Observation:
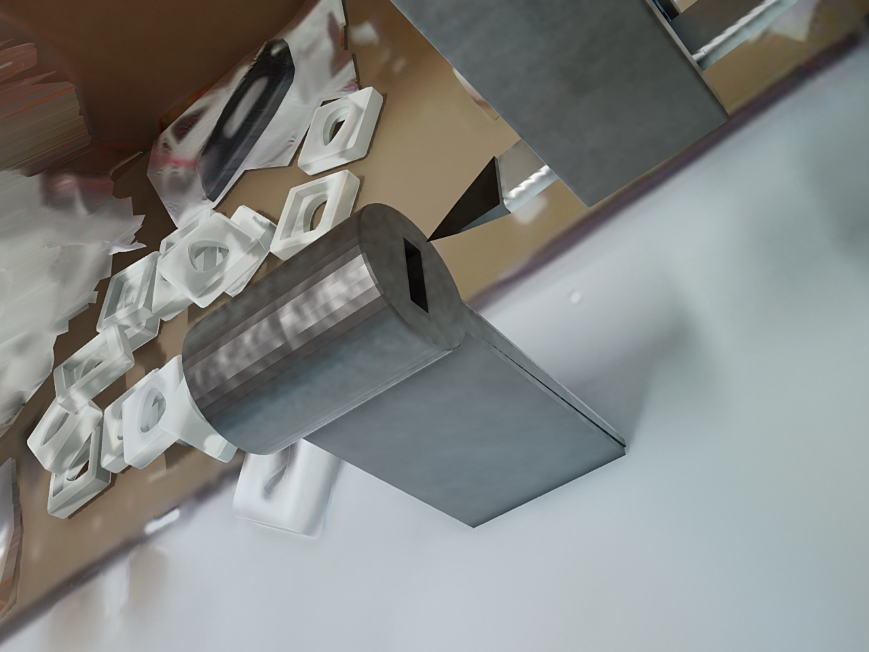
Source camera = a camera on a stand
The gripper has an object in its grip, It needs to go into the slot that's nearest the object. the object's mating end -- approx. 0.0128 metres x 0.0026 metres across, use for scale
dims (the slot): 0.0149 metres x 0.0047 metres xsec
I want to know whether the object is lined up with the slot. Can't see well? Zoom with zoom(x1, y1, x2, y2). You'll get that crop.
zoom(350, 160, 550, 360)
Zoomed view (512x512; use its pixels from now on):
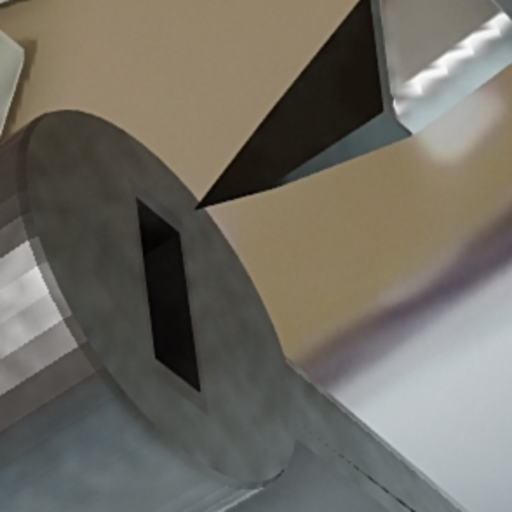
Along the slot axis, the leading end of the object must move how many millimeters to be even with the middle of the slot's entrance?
4.6 mm
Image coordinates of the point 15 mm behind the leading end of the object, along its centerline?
(365,78)
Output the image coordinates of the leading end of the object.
(192,210)
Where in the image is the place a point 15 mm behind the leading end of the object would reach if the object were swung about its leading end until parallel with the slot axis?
(379,89)
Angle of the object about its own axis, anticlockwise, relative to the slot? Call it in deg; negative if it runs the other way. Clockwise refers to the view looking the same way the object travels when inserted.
-6
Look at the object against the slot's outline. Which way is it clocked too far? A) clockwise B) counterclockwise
A
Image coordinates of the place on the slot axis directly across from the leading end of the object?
(221,258)
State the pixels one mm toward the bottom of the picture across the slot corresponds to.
15.2
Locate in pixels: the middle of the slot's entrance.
(167,293)
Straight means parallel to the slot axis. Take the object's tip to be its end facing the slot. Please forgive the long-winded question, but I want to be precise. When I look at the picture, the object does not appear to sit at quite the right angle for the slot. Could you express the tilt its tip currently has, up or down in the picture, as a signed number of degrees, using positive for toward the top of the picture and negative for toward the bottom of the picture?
-4°
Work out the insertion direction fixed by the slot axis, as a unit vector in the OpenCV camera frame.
[-0.78, 0.47, 0.41]
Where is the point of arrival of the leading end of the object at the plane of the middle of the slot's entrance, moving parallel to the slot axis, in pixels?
(139,245)
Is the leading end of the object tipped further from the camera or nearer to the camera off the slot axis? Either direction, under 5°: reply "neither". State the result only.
neither
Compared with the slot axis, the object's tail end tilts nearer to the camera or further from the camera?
Nearer
